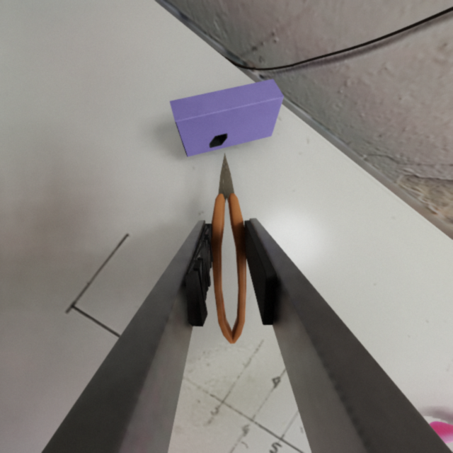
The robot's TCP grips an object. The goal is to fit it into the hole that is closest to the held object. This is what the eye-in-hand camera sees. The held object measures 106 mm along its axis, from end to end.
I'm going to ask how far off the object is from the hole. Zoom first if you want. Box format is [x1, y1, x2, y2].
[190, 110, 300, 220]
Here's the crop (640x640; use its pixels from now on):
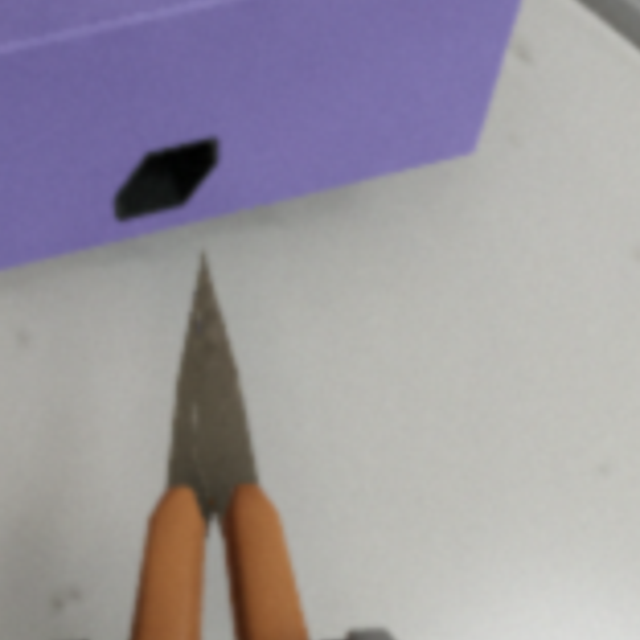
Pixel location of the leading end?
(202, 253)
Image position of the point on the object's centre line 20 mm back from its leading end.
(210, 433)
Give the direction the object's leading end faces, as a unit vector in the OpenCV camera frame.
[-0.04, -0.99, 0.12]
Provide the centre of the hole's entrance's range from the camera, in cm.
11.4 cm
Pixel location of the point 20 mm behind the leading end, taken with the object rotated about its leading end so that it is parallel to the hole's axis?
(259, 406)
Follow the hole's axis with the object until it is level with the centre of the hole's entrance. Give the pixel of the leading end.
(170, 167)
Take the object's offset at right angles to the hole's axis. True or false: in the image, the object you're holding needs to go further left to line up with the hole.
True
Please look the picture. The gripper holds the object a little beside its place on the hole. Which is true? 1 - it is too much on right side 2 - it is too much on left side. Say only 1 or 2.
1
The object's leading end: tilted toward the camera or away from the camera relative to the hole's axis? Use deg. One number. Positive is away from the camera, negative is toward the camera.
-8
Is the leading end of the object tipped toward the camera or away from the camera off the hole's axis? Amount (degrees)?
8 degrees toward
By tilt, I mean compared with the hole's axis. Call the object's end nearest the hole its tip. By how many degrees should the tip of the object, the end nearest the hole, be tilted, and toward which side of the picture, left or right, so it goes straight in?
17° to the left
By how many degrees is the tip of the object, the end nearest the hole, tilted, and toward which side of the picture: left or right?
17° to the right
